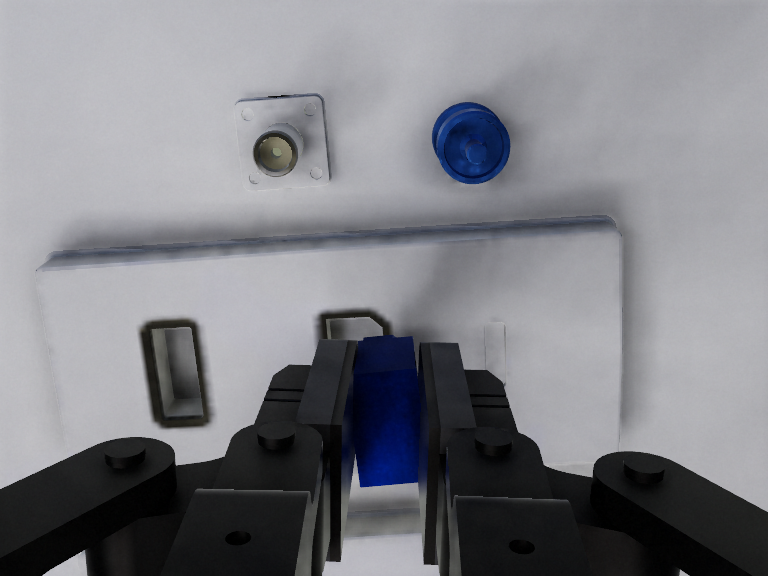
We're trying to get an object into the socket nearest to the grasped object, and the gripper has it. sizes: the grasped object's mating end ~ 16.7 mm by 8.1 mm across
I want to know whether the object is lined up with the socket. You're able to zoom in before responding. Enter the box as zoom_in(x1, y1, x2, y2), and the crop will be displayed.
zoom_in(260, 230, 480, 450)
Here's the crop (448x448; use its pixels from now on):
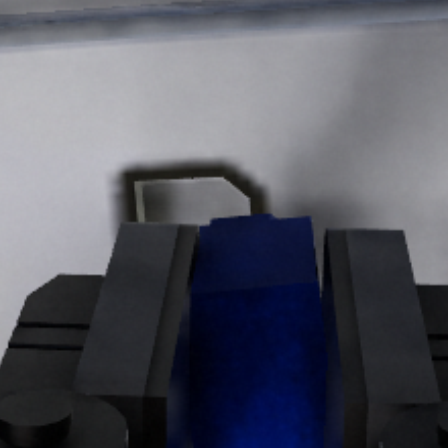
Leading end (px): (260, 295)
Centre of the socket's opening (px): (198, 272)
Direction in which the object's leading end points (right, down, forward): [0.00, -0.27, 0.96]
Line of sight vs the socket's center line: 22 degrees
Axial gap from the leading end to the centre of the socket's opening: 7 mm
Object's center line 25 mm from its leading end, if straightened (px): (263, 410)
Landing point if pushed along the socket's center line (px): (259, 270)
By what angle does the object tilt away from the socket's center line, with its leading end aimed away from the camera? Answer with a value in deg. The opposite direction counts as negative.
+1
